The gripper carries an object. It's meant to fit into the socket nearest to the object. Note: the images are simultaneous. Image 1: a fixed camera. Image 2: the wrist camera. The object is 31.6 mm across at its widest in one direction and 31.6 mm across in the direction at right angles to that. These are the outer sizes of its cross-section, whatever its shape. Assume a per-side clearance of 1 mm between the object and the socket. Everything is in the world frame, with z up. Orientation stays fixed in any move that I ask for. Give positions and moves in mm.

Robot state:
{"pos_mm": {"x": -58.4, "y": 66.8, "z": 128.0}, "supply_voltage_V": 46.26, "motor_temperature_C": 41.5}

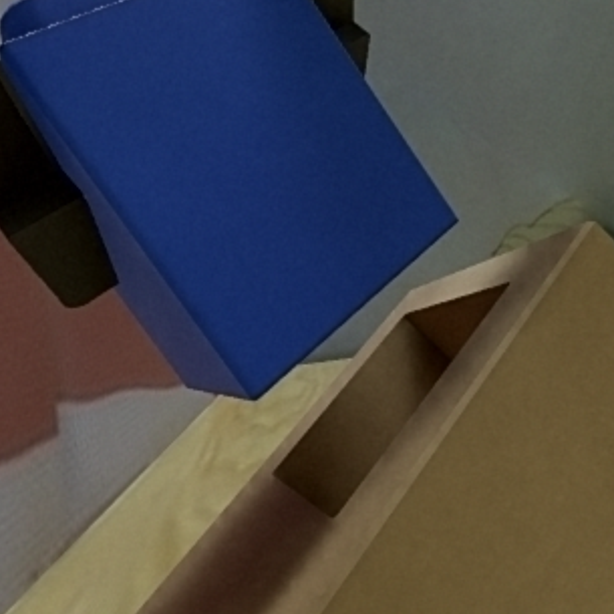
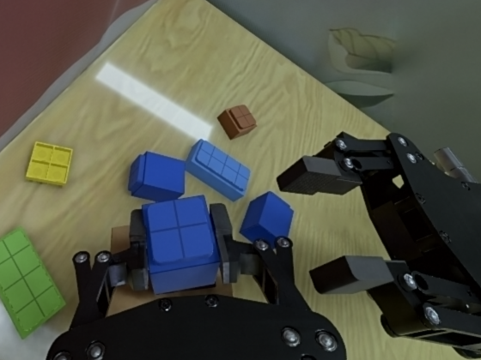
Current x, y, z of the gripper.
{"x": -58.4, "y": 66.8, "z": 128.0}

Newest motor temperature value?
41.5 C
